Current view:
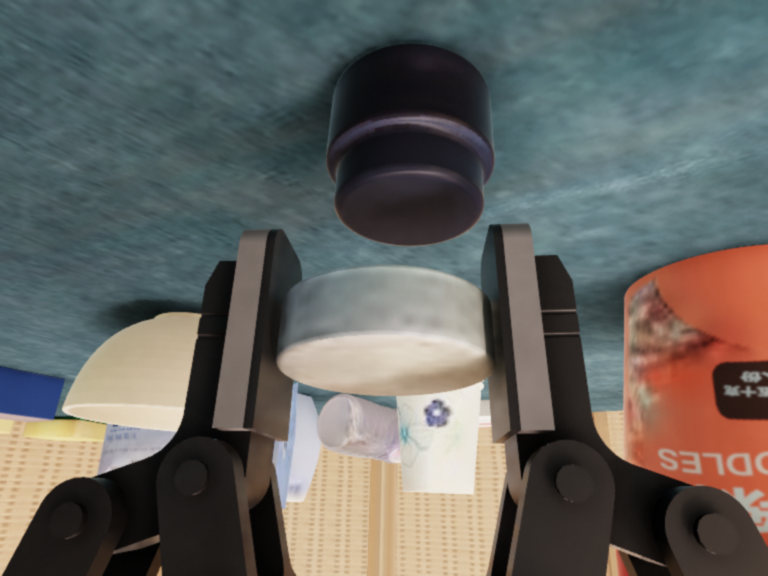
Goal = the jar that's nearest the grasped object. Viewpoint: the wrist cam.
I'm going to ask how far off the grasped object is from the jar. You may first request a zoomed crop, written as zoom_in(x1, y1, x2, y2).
zoom_in(220, 0, 660, 440)
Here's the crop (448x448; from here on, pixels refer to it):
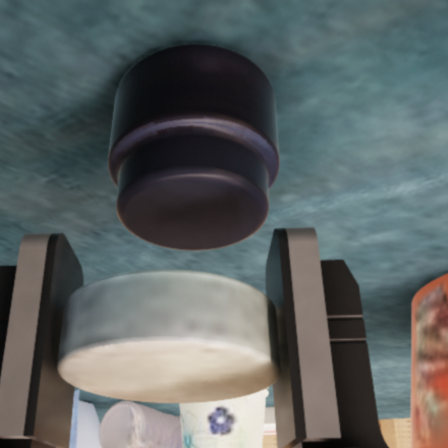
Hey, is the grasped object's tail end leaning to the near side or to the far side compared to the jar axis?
Near side
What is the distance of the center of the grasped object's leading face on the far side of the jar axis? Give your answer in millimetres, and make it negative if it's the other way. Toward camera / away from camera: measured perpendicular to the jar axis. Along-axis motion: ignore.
-9
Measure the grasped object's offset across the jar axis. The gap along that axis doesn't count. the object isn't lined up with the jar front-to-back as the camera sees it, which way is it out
forward, toward the camera
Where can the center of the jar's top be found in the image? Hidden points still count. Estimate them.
[191, 219]
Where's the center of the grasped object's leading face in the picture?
[169, 315]
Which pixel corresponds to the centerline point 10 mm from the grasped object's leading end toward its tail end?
[168, 366]
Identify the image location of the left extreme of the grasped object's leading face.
[65, 314]
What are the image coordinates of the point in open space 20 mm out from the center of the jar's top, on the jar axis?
[189, 301]
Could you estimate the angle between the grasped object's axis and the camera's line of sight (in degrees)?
68
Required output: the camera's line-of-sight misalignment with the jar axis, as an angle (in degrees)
60
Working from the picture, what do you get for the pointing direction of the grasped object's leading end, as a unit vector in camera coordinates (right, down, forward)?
[0.02, -0.91, 0.42]
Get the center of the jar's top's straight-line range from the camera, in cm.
11.8 cm
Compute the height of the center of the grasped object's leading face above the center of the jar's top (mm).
26
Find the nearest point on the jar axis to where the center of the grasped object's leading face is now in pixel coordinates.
[188, 330]
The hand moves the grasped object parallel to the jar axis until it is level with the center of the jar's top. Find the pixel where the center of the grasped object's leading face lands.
[174, 198]
